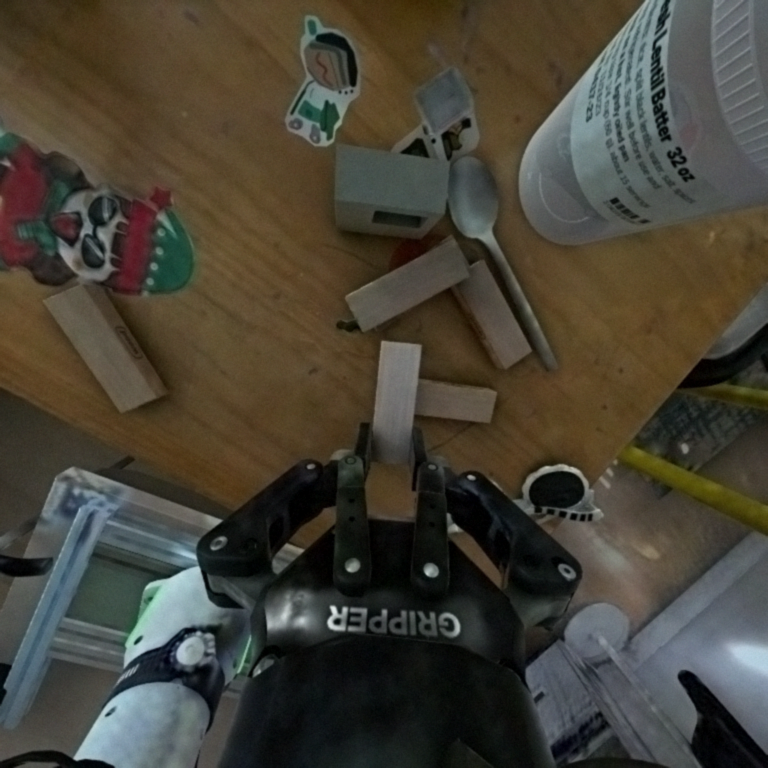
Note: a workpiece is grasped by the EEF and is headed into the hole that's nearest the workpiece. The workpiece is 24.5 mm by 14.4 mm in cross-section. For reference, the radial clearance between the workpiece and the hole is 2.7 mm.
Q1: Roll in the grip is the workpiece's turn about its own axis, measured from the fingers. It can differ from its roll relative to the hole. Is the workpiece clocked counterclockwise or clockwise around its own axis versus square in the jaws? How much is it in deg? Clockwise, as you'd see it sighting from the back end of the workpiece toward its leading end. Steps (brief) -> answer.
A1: Across its leading end, its midline runs from (381, 340) to (421, 344)
Square in the fingers, that would run from (381, 340) to (420, 344)
So it's rolled about 0°
So: 0 degrees

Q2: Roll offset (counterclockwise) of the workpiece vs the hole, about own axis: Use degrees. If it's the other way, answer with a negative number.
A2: 9

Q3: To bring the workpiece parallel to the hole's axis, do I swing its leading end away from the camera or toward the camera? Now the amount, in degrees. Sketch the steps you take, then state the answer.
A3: If it were straight, the workpiece would be seen about 93° from end-on
It's seen about 89° from end-on
Its back end leans 93 - 89 = 4° toward the camera, so its leading end points away from the camera
So: toward, 4 degrees

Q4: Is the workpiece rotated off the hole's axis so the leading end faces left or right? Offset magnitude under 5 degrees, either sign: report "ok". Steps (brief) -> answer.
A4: Leading end at (401, 342)
50 mm back along its center line: (392, 421)
If it were straight, that would be at (394, 420)
The difference has a component of 2.0 px left
At about 1.55 px/mm, that's 2.0 / 1.55 = 1.3 mm
Its back end leans asin(1.3 / 50) = 1° that way, so its leading end points right
So: ok
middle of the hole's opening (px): (398, 220)
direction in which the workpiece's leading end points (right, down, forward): [0.10, -0.99, -0.12]
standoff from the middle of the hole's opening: 69.7 mm
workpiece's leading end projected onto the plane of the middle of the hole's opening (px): (411, 221)
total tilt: 4 degrees
